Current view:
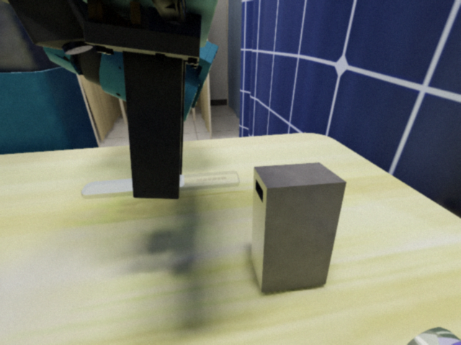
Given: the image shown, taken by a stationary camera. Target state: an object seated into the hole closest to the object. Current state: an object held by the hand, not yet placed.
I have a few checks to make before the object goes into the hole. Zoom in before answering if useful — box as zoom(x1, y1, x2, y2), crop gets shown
zoom(180, 110, 290, 220)
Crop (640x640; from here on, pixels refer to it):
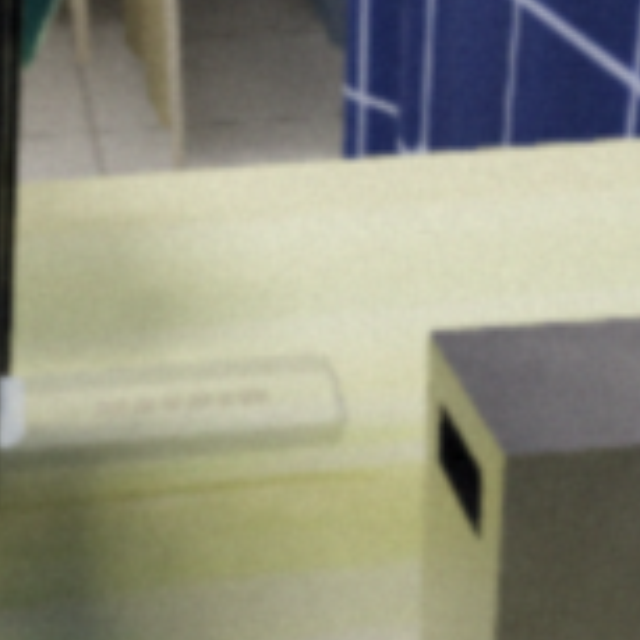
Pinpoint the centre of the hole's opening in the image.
(459, 467)
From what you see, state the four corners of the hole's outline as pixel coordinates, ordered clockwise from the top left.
(440, 399), (482, 473), (479, 542), (438, 462)
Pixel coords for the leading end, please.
(338, 395)
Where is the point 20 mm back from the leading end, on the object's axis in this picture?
(147, 410)
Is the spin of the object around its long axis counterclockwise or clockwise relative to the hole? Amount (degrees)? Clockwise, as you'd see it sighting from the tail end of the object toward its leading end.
13 degrees clockwise
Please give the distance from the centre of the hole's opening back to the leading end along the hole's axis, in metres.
0.0120
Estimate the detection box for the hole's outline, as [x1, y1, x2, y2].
[438, 399, 482, 542]
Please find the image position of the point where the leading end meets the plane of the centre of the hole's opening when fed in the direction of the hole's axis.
(450, 387)
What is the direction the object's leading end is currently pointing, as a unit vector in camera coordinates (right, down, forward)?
[0.99, -0.08, 0.11]
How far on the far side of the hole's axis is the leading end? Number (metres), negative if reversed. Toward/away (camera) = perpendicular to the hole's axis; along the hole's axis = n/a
+0.0009
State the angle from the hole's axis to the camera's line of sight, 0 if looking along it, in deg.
76
